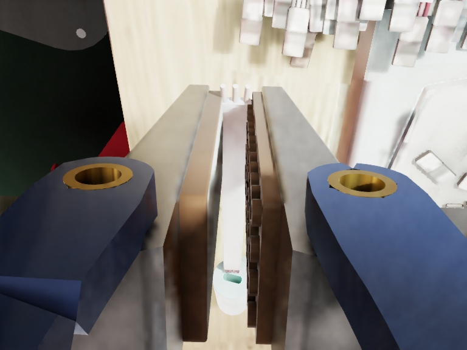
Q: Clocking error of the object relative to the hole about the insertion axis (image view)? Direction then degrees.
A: CCW 13 deg
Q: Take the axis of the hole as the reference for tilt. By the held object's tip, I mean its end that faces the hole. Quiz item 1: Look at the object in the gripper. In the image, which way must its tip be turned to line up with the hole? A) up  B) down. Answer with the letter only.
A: A
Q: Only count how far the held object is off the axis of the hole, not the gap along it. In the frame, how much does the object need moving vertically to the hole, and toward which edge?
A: 2 mm, toward the bottom edge
